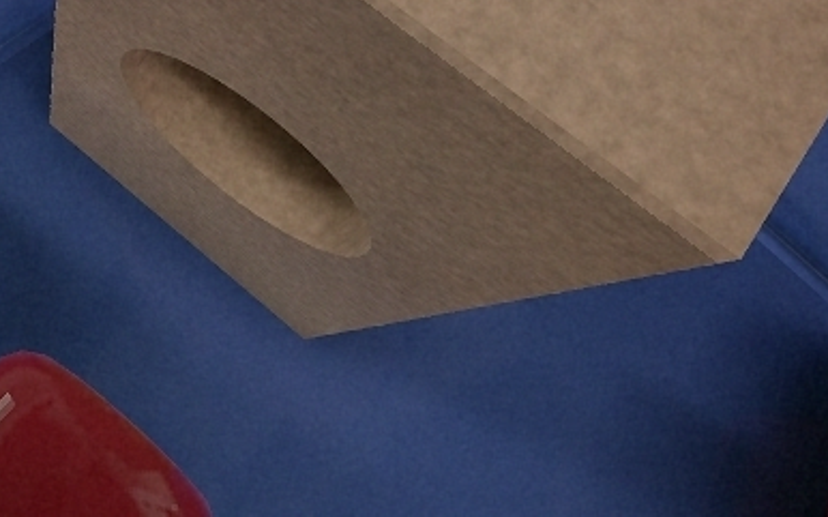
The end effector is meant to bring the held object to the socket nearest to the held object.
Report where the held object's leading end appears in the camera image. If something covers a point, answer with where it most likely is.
[125, 423]
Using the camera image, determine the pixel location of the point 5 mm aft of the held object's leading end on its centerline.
[91, 466]
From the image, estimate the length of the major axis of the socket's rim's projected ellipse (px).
314 px
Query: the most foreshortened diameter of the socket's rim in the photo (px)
86 px
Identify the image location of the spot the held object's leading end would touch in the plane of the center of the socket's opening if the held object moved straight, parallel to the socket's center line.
[298, 200]
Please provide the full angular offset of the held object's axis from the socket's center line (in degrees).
2 deg
